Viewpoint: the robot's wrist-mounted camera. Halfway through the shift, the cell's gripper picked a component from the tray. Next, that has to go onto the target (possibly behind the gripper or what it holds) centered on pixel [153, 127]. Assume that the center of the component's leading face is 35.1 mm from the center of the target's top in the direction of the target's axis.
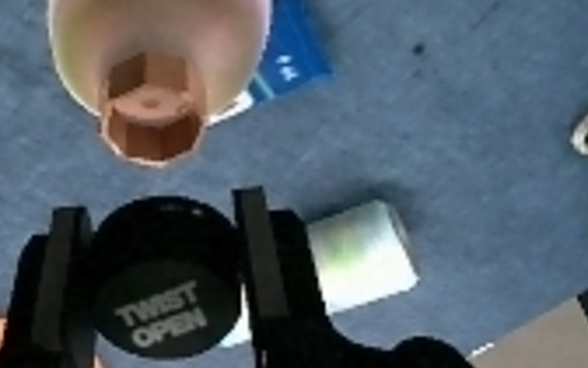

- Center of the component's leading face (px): x=166, y=253
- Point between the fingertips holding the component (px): x=164, y=246
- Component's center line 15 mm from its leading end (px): x=166, y=305
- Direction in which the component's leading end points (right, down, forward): [0.03, -0.56, 0.82]
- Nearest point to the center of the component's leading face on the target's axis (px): x=153, y=235
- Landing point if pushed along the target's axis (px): x=164, y=144

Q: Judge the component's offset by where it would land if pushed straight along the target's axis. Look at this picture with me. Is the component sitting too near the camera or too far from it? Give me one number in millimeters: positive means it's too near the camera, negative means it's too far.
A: -5.8 mm

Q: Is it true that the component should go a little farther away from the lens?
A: No

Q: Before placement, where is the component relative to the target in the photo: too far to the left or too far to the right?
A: It's too far to the right.

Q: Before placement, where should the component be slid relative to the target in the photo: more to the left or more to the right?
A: It should be slid more to the left.
